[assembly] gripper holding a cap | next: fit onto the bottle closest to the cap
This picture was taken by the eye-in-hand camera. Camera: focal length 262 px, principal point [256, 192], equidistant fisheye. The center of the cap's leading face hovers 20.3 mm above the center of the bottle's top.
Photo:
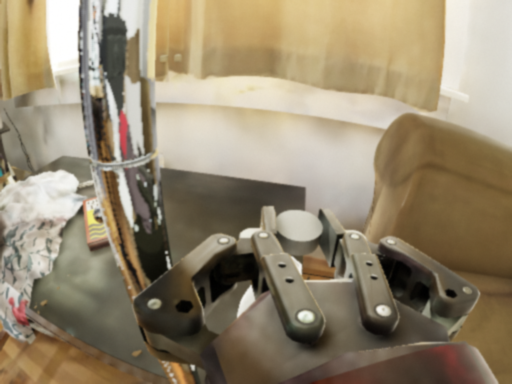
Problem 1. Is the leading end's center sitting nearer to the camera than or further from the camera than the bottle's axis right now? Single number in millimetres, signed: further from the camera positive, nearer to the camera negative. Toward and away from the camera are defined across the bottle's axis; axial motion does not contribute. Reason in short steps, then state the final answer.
Leading end at [296, 238], bottle at [284, 267]
Gap along the axis ≈ 20.3 mm
Pushed straight on, it lands at [291, 261]
Its miss has a component of 6.5 px further from the camera
Scale that way ≈ 1.01 px/mm
Offset = 6.5 / 1.01 = 6.4 mm
Answer: 6.4
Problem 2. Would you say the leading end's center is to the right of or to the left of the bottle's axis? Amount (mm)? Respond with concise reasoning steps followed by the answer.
Leading end at [296, 238], bottle at [284, 267]
Gap along the axis ≈ 20.3 mm
Pushed straight on, it lands at [291, 261]
Its miss has a component of 6.0 px to the right
Scale that way ≈ 1.48 px/mm
Offset = 6.0 / 1.48 = 4.1 mm
Answer: right, 4.1 mm
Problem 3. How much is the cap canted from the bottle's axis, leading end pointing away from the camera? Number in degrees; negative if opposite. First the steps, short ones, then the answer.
If it were straight, the cap would be seen about 52° from end-on
It's seen about 48° from end-on
Its tail end leans 52 - 48 = 4° nearer to the camera, so its leading end points further from the camera
Answer: 4
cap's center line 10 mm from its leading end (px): [298, 227]
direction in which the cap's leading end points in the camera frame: [-0.04, 0.84, 0.55]
